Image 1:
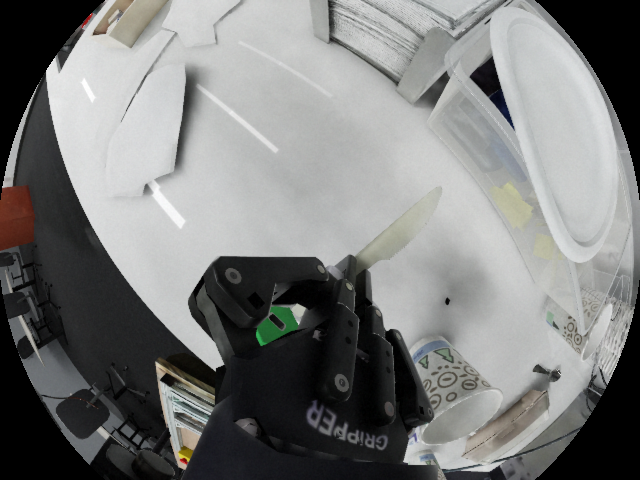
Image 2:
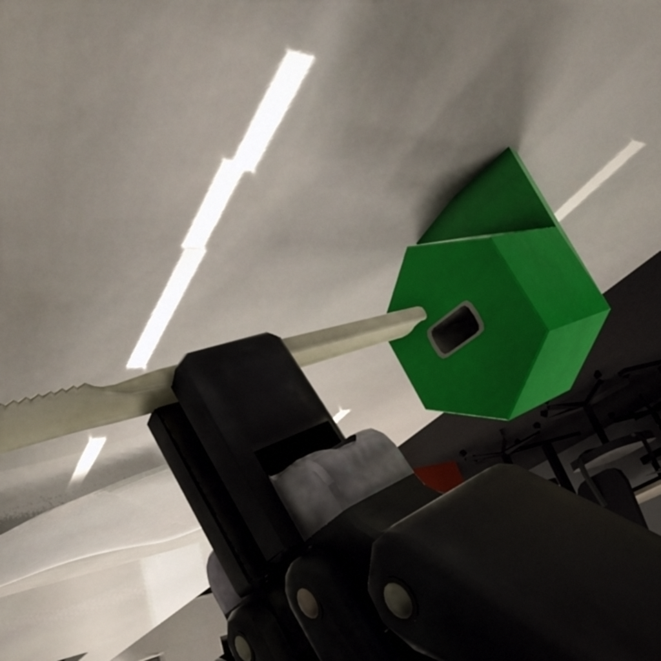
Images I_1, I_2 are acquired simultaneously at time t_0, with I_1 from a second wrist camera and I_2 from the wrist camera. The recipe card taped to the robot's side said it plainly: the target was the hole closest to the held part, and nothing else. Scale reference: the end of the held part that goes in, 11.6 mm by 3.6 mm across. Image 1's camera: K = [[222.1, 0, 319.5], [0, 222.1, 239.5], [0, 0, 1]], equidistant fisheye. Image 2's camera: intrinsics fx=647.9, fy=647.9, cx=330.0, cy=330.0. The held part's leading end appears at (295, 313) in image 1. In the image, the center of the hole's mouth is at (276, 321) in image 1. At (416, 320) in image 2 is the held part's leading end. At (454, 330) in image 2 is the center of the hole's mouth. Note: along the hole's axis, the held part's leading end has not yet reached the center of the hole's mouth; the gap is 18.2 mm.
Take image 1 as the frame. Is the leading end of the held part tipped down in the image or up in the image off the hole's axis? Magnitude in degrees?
Up, 1°
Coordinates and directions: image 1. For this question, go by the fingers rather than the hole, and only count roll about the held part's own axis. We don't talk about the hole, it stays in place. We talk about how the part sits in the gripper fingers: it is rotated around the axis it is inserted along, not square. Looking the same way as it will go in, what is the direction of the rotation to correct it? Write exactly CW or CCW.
CCW
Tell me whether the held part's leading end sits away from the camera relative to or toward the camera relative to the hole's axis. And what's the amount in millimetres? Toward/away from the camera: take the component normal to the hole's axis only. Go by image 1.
Away, 5.1 mm
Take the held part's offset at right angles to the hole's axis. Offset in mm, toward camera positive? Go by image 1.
-5.1 mm
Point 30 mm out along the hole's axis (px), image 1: (297, 305)
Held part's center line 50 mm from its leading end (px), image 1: (337, 281)
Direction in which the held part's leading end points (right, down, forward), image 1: [-0.68, 0.63, 0.38]
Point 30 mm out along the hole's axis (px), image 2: (381, 352)
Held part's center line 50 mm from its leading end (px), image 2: (261, 362)
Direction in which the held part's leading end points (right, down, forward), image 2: [0.71, -0.18, 0.68]
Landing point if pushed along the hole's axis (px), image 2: (458, 308)
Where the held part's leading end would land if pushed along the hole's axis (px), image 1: (282, 322)
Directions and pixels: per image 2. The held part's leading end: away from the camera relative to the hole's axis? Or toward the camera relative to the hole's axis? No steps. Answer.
Toward
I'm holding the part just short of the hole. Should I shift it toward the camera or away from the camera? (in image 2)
I should shift it away from the camera.
